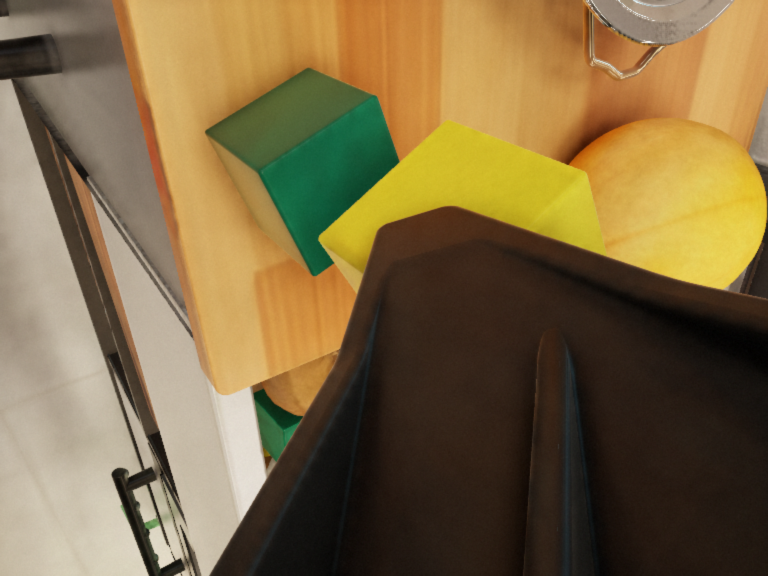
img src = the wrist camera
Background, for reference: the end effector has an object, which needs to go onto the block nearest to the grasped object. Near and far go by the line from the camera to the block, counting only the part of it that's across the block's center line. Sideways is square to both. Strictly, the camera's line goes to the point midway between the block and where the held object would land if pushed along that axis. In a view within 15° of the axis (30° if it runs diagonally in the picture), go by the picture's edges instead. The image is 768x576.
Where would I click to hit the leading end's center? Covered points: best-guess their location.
(415, 235)
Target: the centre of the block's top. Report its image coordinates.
(345, 190)
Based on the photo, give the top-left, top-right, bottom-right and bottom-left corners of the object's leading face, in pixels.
(314, 237), (446, 116), (496, 234), (388, 339)
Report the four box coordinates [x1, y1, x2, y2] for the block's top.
[258, 93, 417, 279]
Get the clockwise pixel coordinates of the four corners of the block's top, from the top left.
(258, 170), (379, 93), (417, 207), (314, 279)
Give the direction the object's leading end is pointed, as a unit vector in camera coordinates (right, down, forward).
[-0.58, -0.43, 0.69]
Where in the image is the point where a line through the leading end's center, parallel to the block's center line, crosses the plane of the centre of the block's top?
(335, 184)
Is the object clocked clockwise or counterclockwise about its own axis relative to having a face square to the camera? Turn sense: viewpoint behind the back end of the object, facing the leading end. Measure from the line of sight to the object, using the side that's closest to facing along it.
Clockwise
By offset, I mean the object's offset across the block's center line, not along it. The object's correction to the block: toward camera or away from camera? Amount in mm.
Away from camera, 3 mm.
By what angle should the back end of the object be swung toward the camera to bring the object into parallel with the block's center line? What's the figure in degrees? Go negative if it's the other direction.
1
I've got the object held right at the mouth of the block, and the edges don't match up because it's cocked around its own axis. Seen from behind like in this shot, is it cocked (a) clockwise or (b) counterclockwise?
b
